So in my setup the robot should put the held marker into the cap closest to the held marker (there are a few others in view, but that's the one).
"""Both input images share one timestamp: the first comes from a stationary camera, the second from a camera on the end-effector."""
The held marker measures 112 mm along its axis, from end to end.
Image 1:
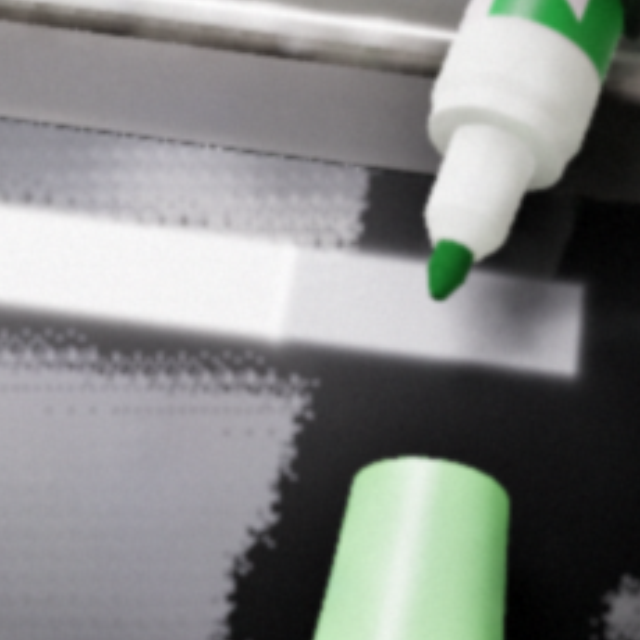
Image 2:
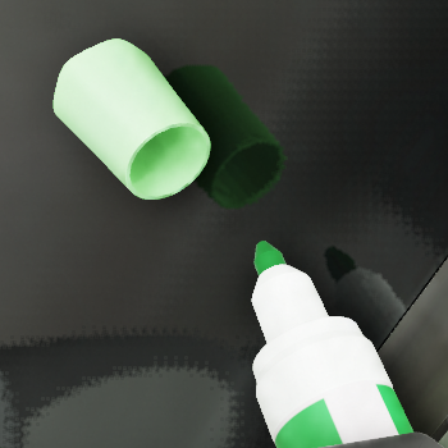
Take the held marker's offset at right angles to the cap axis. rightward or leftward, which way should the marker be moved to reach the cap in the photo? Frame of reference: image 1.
rightward
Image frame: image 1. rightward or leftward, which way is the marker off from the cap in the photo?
leftward
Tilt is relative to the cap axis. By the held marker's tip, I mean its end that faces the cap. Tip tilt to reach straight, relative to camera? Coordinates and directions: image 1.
9° toward the camera.
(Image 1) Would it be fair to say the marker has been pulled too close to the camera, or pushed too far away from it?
pushed
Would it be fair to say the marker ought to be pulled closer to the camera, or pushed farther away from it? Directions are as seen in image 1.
pulled
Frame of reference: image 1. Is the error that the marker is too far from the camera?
Yes
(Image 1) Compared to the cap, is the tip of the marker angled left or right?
Left.
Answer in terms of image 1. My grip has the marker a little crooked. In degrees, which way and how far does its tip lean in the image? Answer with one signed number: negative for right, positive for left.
12°
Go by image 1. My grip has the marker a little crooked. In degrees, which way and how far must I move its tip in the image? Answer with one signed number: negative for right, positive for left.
-12°
